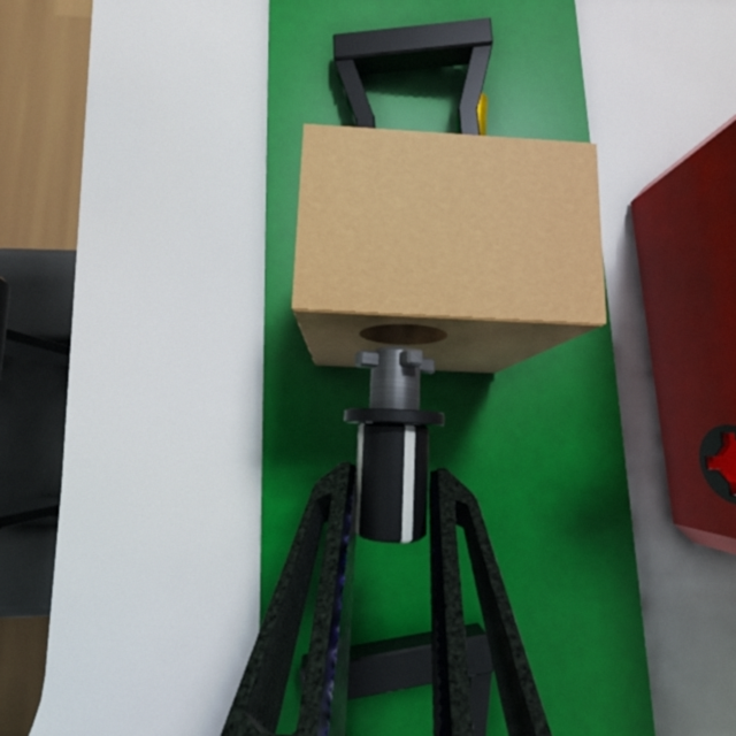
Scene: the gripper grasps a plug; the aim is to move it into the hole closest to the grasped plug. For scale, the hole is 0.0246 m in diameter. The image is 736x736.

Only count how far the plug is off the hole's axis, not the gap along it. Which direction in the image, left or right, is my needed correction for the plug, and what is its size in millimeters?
Right, 1.7 mm
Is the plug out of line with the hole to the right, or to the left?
left
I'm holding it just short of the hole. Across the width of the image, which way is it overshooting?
To the left.
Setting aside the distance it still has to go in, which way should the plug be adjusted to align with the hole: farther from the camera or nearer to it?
Farther
